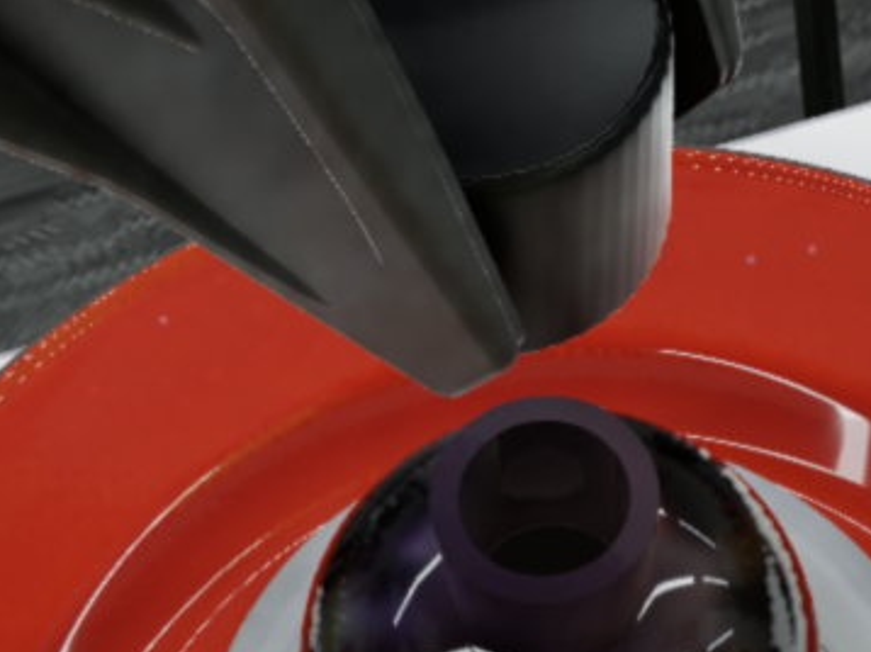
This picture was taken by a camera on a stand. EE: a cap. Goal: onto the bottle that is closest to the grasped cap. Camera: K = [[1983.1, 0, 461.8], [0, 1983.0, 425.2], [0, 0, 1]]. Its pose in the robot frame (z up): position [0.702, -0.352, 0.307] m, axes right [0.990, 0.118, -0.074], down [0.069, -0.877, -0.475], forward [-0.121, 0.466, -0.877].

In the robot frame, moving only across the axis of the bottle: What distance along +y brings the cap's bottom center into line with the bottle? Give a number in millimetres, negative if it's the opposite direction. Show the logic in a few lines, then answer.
Move right ≈ 1.9 mm, along [0.98, 0.19, 0.00]
Move to the far side ≈ -2.0 mm, along [-0.19, 0.98, 0.00]
y: 1.9 × 0.19 + -2.0 × 0.98 = -1.6 mm
Answer: -1.6
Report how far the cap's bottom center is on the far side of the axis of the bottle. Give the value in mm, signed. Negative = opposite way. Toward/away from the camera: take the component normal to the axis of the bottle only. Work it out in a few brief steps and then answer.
Bottom at [493, 208], bottle at [543, 496]
Gap along the axis ≈ 45.6 mm
Pushed straight on, it lands at [521, 479]
Its miss has a component of 18.6 px to the far side
Scale that way ≈ 9.33 px/mm
Offset = 18.6 / 9.33 = 2.0 mm
Answer: 2.0
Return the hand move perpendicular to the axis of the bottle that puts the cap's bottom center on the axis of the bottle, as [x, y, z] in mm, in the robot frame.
[2.3, -1.6, 0.0]
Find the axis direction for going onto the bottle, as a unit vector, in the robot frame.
[0.00, 0.00, -1.00]
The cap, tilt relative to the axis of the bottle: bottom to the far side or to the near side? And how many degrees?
0 degrees
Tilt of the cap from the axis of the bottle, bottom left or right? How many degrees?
Left, 1 degree
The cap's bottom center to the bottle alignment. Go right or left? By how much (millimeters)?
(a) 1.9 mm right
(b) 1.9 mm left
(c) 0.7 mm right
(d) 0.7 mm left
a
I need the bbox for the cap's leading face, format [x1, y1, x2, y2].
[318, 69, 669, 360]
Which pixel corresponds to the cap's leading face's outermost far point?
[480, 69]
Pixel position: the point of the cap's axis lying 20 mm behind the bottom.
[479, 36]
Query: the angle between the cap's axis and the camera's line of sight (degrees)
35 degrees
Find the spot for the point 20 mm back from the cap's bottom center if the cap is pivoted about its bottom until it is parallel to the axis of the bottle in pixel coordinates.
[475, 38]
